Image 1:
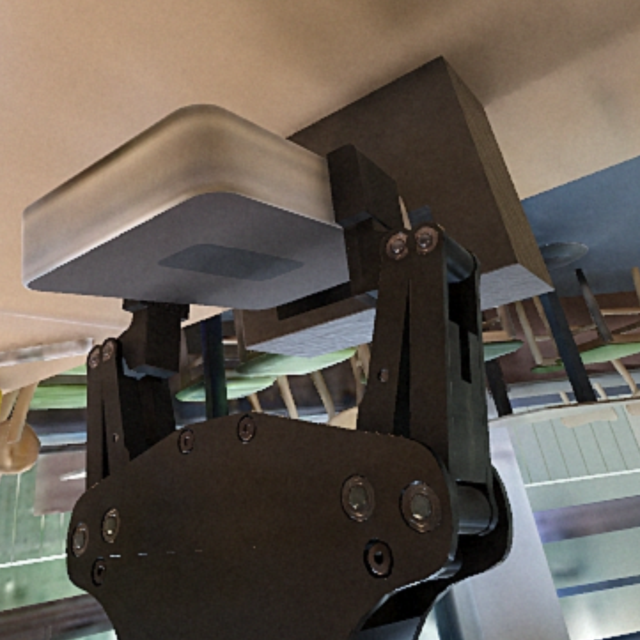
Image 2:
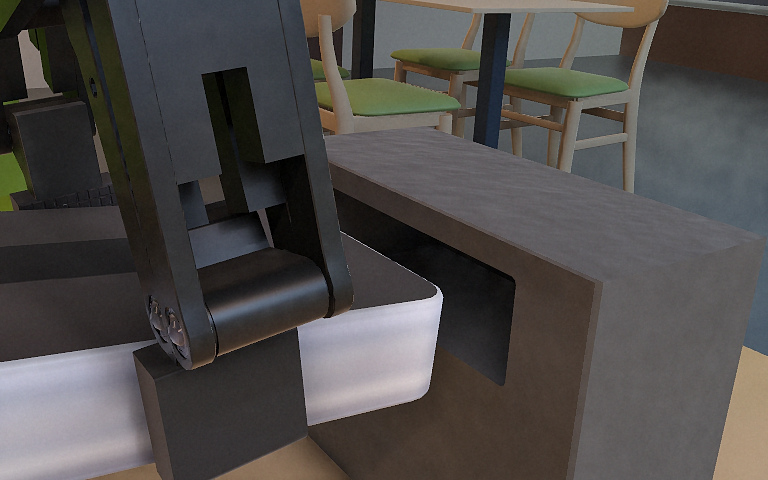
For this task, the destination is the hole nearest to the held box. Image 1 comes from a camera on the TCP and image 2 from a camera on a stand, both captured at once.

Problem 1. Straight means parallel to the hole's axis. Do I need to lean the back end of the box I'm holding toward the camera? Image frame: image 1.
No.
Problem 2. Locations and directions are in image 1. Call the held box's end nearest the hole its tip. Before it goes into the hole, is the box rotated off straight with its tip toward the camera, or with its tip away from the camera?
It's rotated with its tip away from the camera.
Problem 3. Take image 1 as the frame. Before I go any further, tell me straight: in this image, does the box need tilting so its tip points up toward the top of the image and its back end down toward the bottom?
No
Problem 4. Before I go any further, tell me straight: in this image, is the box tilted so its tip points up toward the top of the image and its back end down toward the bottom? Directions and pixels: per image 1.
Yes
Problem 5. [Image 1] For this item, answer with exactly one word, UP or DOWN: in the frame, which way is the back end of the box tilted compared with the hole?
DOWN
